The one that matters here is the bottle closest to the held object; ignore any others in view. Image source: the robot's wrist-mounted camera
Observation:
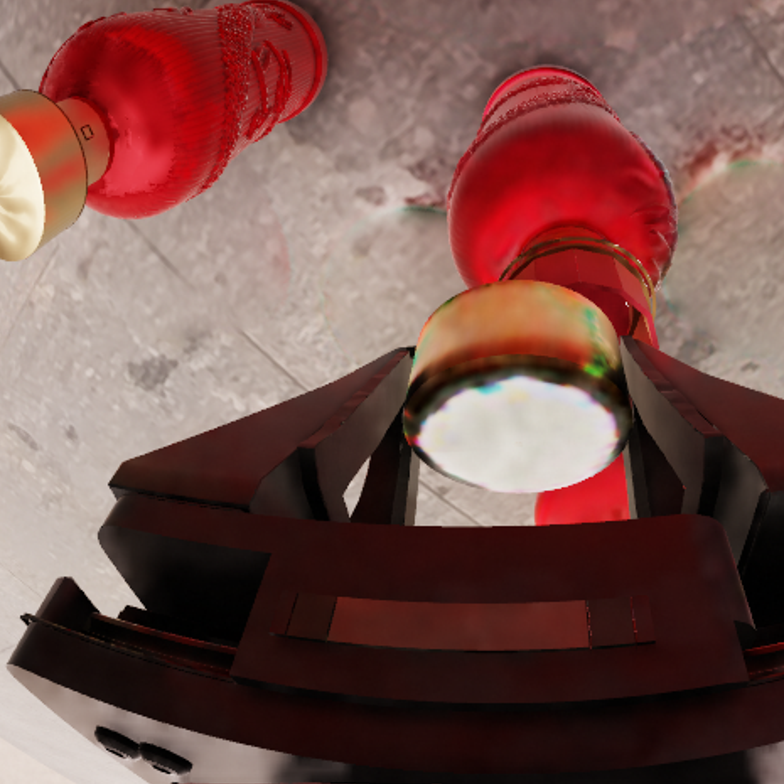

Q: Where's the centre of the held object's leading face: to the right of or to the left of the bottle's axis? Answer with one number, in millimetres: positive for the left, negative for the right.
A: 14.3

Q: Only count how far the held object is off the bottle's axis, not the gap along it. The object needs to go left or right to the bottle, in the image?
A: Right

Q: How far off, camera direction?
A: 7.8 mm too close to the camera.

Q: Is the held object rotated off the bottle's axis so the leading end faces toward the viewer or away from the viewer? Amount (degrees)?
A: toward, 10.1°

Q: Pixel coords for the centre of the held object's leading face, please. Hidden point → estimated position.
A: [518, 356]

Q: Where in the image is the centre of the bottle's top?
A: [578, 352]

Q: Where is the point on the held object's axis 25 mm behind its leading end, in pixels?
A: [519, 445]

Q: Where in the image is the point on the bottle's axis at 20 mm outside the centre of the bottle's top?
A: [585, 404]

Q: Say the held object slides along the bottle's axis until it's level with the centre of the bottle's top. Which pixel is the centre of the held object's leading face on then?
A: [518, 330]

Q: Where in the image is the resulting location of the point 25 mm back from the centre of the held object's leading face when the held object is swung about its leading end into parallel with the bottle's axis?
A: [517, 431]
